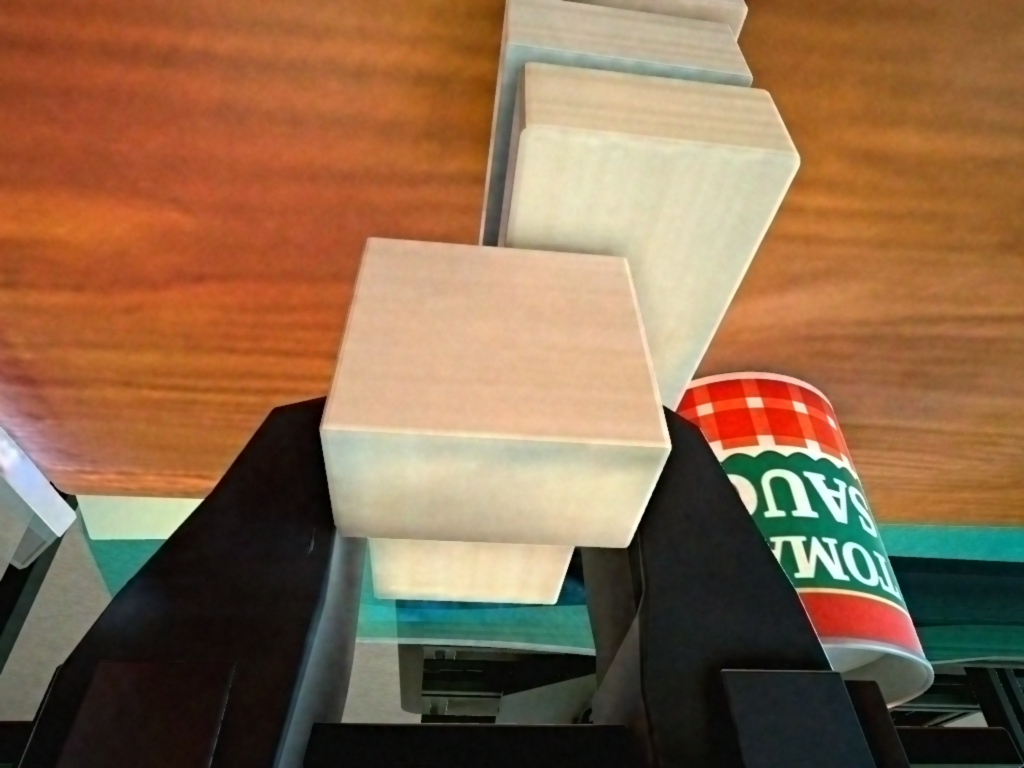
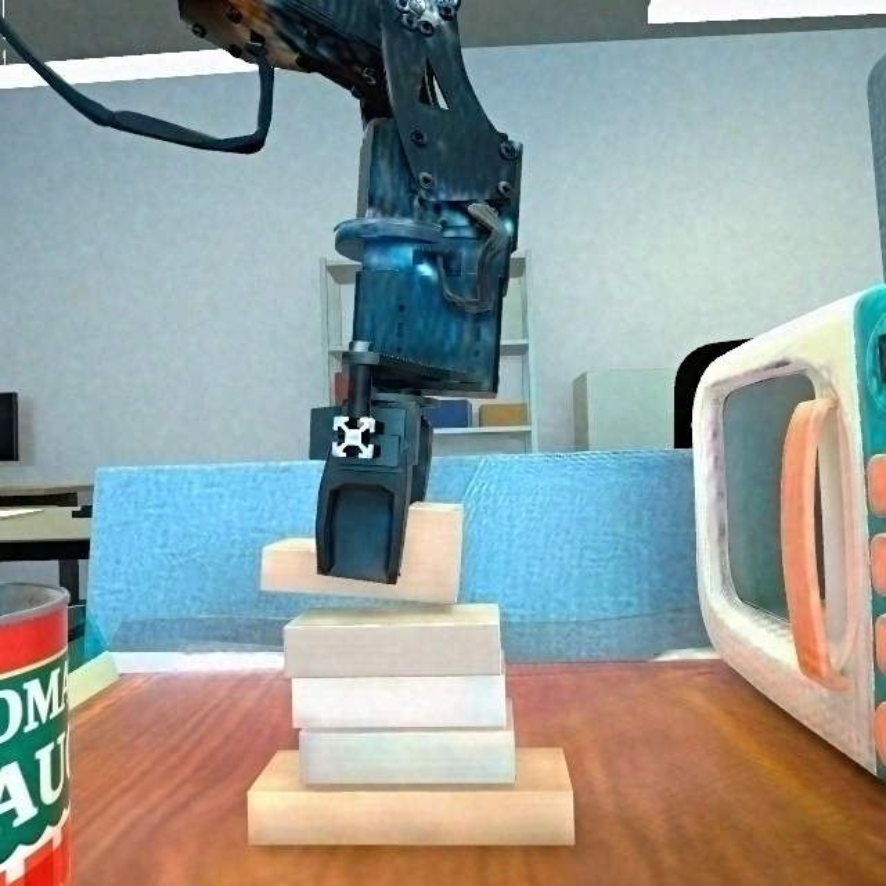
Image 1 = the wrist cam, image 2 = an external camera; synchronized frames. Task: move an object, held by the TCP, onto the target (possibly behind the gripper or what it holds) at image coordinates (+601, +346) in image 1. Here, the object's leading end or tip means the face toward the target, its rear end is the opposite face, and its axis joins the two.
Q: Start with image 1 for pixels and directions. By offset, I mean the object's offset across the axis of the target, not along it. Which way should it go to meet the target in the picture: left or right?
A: Right

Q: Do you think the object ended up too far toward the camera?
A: No

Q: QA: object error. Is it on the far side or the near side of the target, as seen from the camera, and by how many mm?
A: Far side, 9.3 mm

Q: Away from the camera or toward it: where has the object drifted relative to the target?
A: Away from it

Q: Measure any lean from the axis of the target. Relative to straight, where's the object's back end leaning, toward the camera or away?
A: It's leaning toward the camera.

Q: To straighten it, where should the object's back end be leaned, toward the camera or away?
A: It should be leaned away from the camera.
